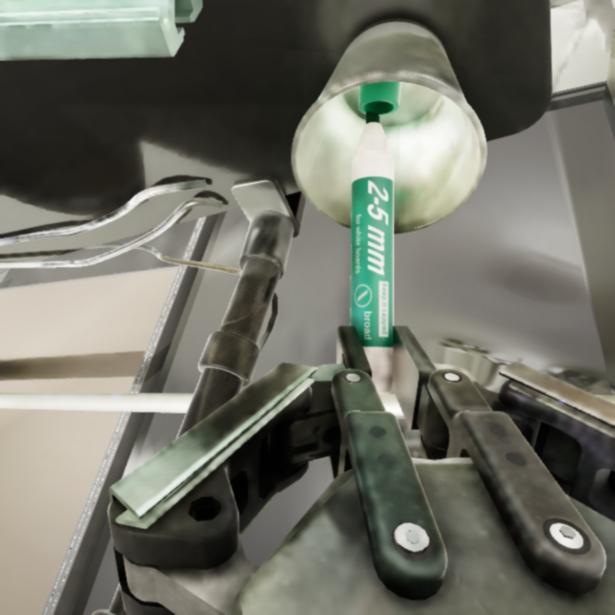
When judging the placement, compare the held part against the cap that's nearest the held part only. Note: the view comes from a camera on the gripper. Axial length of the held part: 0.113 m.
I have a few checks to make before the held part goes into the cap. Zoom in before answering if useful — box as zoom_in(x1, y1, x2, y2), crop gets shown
zoom_in(310, 80, 420, 190)
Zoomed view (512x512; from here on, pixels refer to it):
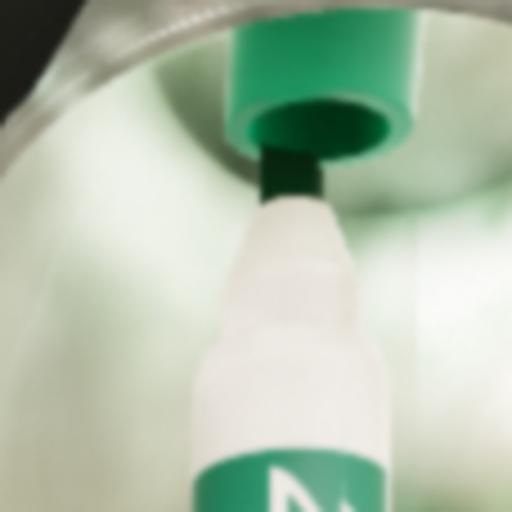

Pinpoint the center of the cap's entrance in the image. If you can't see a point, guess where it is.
(318,130)

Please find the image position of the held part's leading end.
(284,146)

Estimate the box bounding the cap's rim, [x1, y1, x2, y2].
[247, 99, 391, 160]

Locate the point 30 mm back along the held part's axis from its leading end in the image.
(282,477)

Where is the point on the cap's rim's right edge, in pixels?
(391,130)

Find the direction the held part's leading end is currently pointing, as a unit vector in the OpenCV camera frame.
[0.02, -1.00, 0.09]

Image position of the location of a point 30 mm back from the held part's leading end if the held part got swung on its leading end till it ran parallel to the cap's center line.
(268,489)

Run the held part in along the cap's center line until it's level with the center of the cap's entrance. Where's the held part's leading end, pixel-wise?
(285,129)

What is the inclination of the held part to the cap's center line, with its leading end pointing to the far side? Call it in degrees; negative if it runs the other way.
6

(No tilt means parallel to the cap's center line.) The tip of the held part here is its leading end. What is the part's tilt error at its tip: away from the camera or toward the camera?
The tip is off by 6° away from the camera.

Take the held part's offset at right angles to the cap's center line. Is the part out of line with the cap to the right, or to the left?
left

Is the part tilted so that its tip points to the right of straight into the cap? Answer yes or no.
no

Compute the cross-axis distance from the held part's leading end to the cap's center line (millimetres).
3 mm
